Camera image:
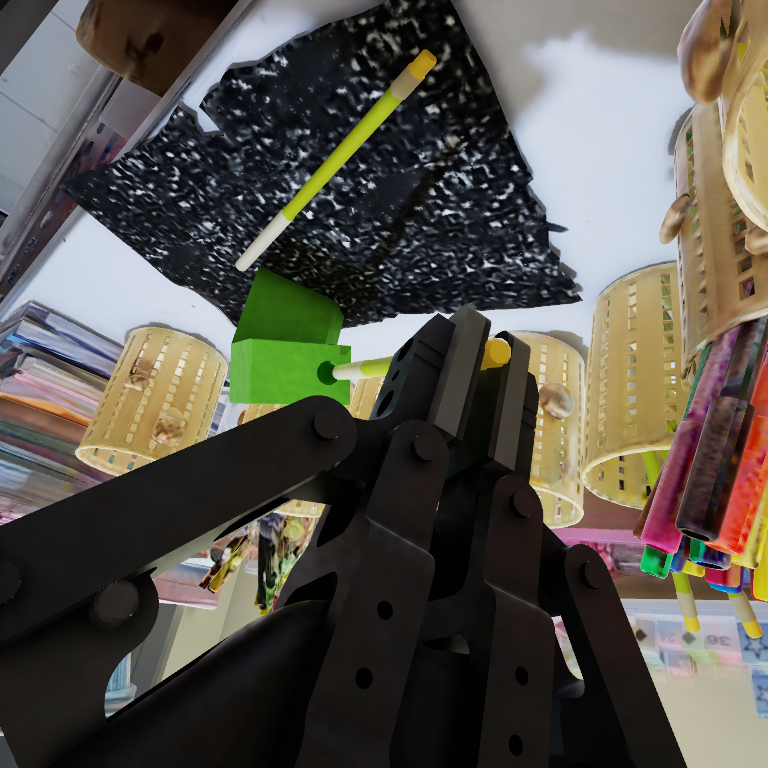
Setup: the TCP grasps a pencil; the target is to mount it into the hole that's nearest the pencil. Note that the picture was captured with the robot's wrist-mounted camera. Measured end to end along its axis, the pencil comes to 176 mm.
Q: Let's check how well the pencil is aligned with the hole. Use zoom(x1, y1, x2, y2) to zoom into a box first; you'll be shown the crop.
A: zoom(290, 320, 390, 420)
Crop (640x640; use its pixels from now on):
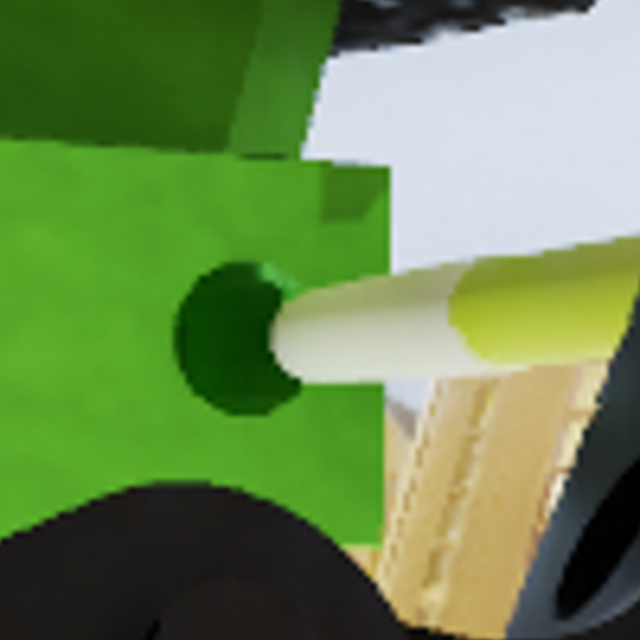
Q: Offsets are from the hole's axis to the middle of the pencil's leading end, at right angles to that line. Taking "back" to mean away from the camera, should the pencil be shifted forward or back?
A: forward
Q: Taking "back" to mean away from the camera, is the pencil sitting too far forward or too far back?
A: too far back
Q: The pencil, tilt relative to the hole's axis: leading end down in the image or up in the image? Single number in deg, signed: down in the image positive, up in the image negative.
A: +1
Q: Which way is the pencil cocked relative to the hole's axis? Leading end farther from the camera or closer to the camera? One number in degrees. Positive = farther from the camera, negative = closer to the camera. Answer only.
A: +13
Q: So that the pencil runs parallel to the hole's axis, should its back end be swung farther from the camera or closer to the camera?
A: Farther
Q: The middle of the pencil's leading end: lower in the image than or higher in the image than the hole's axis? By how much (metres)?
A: Lower, 0.0003 m
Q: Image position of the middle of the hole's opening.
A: (247, 338)
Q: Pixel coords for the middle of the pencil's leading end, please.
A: (311, 337)
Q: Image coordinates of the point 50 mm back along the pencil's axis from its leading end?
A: (459, 318)
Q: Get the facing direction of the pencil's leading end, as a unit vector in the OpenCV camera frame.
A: [-0.28, 0.01, 0.96]
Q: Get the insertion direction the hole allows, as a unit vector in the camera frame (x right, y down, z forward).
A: [-0.48, 0.01, 0.88]
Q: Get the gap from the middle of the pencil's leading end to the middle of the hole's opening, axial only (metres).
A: 0.0044 m
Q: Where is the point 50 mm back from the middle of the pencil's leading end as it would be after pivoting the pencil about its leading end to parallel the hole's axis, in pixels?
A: (611, 318)
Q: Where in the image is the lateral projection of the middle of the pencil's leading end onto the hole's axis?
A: (268, 336)
